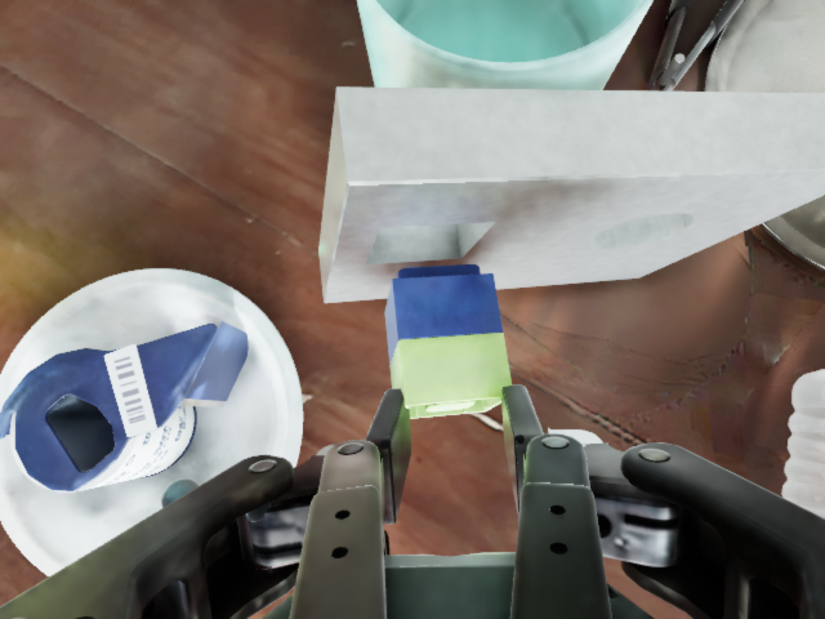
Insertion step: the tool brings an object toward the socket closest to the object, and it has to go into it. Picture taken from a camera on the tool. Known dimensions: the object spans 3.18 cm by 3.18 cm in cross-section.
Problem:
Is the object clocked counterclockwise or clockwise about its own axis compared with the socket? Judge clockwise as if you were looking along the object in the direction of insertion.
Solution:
counterclockwise
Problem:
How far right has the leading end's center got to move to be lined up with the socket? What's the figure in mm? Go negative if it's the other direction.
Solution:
-0.8
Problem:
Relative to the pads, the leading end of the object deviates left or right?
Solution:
left
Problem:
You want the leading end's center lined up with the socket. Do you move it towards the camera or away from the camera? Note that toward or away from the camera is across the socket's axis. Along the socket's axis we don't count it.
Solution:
towards
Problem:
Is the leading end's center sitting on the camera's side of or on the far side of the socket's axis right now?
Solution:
far side
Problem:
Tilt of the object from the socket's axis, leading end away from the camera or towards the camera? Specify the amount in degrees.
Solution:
7 degrees away
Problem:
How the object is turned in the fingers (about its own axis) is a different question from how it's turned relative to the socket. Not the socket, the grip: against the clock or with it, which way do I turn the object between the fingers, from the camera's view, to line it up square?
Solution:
against
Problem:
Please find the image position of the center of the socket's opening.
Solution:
(425, 244)
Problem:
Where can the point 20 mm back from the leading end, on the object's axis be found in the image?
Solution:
(441, 338)
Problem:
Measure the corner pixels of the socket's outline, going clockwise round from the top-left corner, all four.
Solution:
(380, 227), (496, 221), (461, 258), (365, 264)
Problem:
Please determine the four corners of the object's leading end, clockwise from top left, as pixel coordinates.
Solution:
(398, 267), (481, 263), (463, 293), (391, 297)
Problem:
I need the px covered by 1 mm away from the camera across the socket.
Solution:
1.0
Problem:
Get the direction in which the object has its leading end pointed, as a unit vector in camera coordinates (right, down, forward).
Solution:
[-0.11, -0.94, 0.31]
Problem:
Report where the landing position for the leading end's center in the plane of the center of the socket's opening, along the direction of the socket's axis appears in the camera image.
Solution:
(430, 257)
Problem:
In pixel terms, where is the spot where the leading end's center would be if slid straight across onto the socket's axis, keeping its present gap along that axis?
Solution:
(429, 270)
